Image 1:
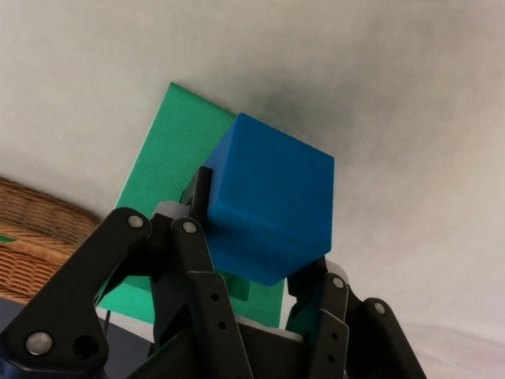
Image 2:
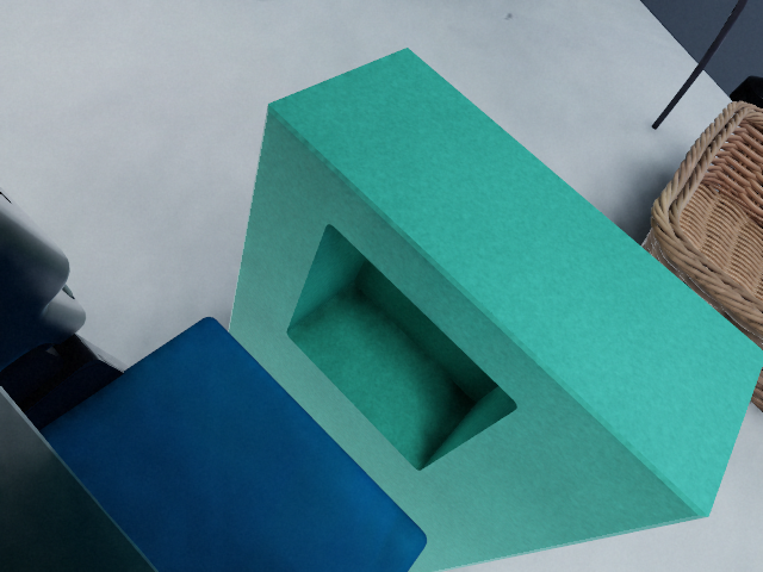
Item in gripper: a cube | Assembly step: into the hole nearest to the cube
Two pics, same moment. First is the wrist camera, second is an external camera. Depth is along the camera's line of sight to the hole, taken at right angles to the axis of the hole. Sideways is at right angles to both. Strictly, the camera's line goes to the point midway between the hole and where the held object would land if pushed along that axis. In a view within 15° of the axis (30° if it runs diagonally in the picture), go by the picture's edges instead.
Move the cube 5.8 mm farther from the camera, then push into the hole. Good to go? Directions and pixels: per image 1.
Yes. It's already straight, so go ahead.

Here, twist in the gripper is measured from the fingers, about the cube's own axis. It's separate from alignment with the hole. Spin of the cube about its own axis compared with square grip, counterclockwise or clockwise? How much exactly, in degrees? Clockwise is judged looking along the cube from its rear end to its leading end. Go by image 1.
0°
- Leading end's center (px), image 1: [233, 226]
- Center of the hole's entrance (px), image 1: [214, 243]
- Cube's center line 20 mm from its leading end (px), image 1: [251, 209]
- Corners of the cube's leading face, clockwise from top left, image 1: [198, 169], [281, 204], [270, 288], [174, 254]
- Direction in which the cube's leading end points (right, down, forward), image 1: [-0.46, 0.47, 0.76]
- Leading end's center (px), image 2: [290, 460]
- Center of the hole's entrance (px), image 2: [379, 363]
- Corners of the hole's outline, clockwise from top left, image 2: [328, 220], [520, 406], [418, 471], [285, 334]
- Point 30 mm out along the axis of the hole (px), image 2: [285, 450]
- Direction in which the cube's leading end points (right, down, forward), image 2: [0.62, -0.51, 0.59]
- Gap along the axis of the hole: 32.3 mm
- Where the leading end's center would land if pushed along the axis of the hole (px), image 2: [394, 361]
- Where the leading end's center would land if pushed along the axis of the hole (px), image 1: [208, 250]
